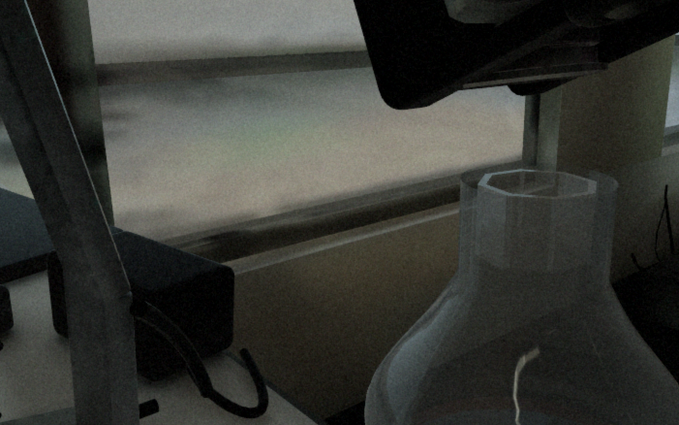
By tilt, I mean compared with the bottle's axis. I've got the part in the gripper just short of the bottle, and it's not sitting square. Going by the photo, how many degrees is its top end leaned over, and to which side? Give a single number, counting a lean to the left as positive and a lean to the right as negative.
8°
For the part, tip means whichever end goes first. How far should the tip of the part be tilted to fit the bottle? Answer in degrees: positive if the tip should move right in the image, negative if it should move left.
-8°
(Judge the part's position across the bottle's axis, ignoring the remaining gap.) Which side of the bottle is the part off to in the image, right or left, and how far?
Left, 4 mm
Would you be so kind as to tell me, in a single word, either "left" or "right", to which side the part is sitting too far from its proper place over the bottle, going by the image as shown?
left
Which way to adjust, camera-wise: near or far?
Far.
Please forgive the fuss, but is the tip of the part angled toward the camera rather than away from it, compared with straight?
Yes
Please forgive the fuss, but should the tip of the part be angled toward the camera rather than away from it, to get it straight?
No
